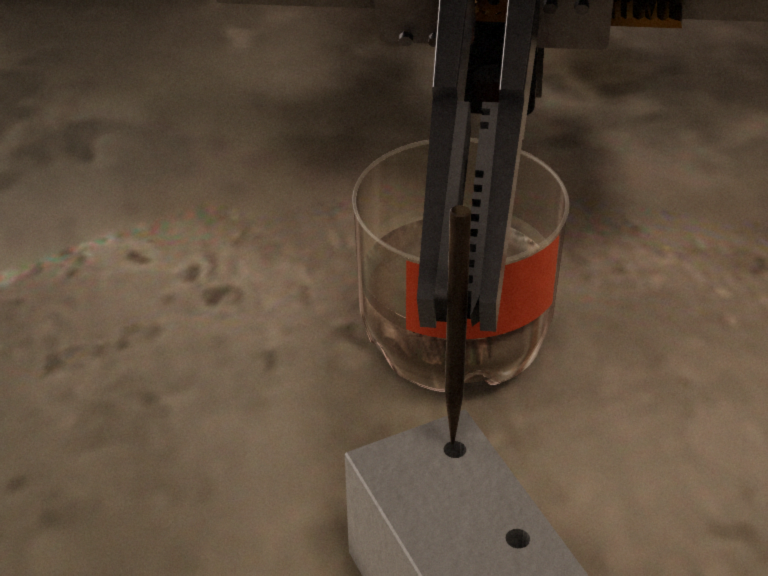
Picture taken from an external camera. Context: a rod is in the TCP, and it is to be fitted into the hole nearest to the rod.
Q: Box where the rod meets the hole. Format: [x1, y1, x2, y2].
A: [370, 330, 520, 480]
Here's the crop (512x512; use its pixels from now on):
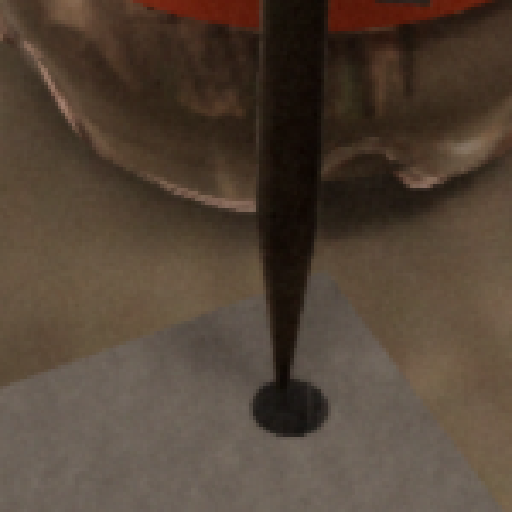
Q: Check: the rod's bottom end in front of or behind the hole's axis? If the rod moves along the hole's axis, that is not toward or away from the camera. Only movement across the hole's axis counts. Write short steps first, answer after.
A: Bottom at (282, 387), hole at (289, 407)
Gap along the axis ≈ 0.3 mm
Pushed straight in, it lands at (281, 389)
Its miss has a component of 17.5 px away from the viewer
Scale that way ≈ 10.79 px/mm
Offset = 17.5 / 10.79 = 1.6 mm
=> Behind
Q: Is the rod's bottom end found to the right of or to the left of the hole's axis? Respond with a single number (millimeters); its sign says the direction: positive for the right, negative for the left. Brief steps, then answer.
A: Bottom at (282, 387), hole at (289, 407)
Gap along the axis ≈ 0.3 mm
Pushed straight in, it lands at (281, 389)
Its miss has a component of 8.7 px to the left
Scale that way ≈ 14.52 px/mm
Offset = 8.7 / 14.52 = 0.6 mm
=> -0.6
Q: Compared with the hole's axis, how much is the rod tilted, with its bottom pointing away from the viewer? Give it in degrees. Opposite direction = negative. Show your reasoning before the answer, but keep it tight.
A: If it were straight, the rod would be seen about 43° from end-on
It's seen about 47° from end-on
Its top leans 47 - 43 = 4° away from the viewer, so its bottom points toward the viewer
=> -4
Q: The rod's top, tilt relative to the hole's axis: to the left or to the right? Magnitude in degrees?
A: 0 deg
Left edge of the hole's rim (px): (250, 405)
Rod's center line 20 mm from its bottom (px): (289, 166)
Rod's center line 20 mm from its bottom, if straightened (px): (290, 180)
